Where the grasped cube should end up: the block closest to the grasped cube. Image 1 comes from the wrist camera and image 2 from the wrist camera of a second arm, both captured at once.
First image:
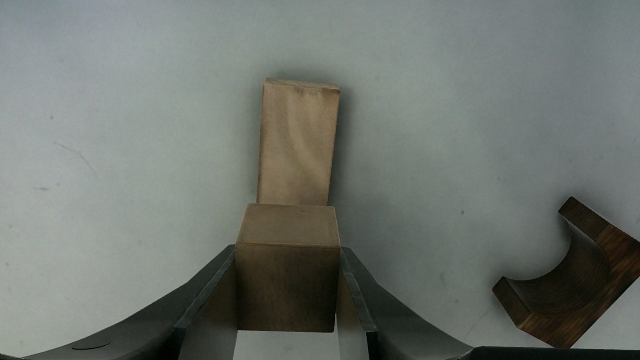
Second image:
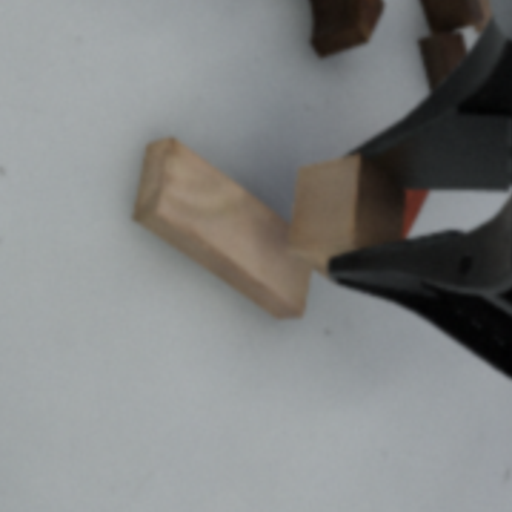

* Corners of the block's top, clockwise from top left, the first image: (262, 82), (341, 89), (317, 287), (251, 282)
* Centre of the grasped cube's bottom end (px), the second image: (316, 226)
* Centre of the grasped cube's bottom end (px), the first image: (289, 242)
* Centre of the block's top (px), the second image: (243, 230)
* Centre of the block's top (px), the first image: (292, 193)
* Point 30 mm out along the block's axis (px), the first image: (291, 226)
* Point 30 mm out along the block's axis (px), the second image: (302, 220)
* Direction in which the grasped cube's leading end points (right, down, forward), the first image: [-0.03, -0.34, 0.94]

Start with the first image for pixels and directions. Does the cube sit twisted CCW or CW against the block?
It sits twisted 2° CCW.

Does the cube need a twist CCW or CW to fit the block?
It needs a 2° twist CW.
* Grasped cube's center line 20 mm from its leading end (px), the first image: (287, 272)

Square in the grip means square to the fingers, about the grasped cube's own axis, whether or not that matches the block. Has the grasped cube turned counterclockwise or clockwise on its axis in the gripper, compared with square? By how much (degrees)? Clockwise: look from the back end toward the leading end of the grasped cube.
Clockwise, 2°
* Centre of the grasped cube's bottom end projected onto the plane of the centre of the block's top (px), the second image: (252, 236)
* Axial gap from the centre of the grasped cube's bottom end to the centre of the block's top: 33 mm

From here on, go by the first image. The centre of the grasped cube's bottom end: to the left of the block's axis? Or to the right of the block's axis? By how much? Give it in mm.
0 mm
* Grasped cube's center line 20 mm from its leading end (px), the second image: (358, 219)
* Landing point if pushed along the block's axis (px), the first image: (291, 204)

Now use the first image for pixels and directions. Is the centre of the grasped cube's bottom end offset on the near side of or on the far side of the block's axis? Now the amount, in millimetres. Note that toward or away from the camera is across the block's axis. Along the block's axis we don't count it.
Far side, 5 mm
